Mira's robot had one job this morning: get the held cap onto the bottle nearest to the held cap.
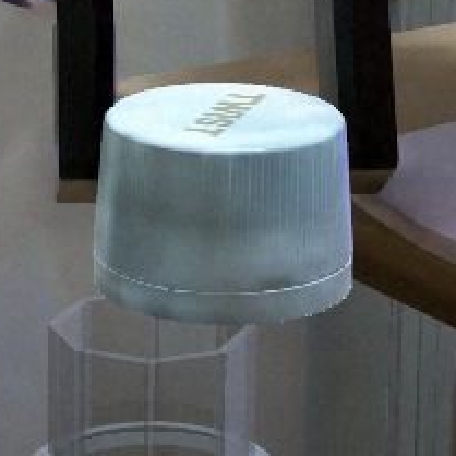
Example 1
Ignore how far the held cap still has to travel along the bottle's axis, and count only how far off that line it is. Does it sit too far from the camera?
No.

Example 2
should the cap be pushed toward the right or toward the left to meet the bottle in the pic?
toward the left

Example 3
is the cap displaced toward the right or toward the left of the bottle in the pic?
toward the right
